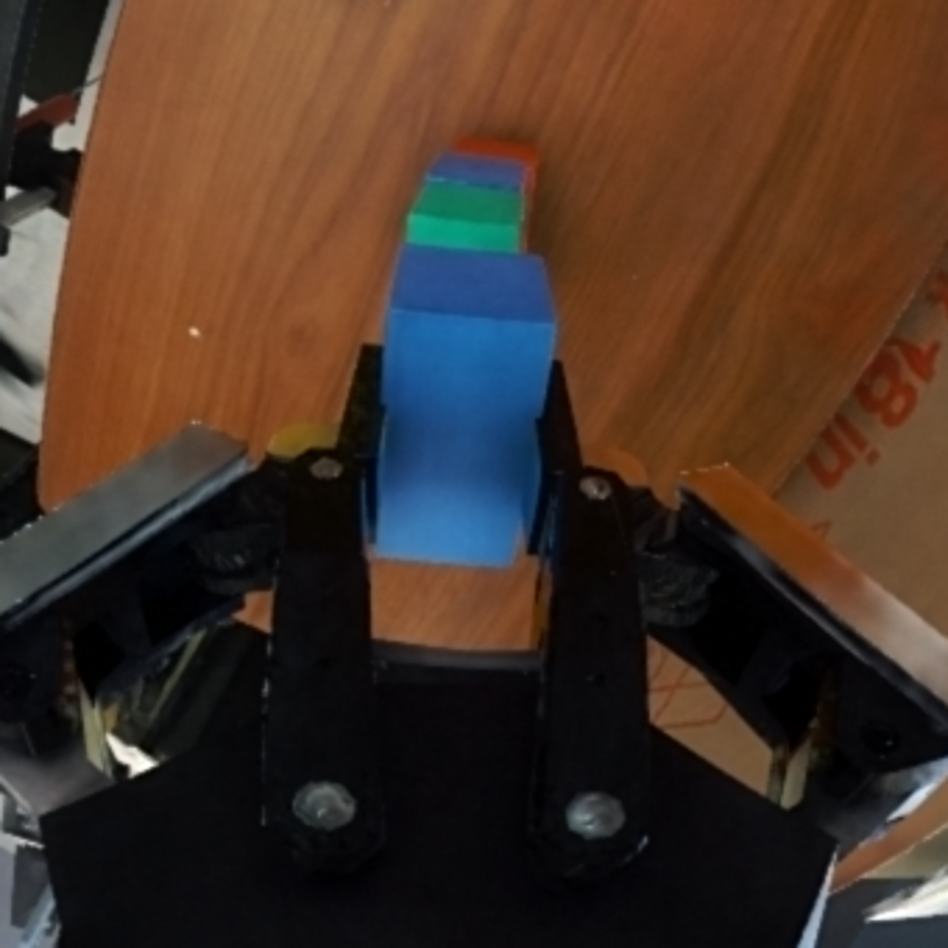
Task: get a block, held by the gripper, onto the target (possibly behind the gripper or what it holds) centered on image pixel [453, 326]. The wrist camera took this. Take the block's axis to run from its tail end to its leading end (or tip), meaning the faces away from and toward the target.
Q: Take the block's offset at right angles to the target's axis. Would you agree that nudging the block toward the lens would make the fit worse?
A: Yes
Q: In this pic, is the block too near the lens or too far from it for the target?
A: Too near
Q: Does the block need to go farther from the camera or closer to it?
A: Farther from the camera, by 7 mm.
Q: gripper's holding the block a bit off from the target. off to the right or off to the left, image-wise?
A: to the right
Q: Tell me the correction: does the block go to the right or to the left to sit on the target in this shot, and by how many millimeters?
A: To the left, 4 millimeters
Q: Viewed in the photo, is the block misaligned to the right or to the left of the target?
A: Right
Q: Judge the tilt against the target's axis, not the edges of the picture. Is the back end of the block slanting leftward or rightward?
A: It slants rightward.
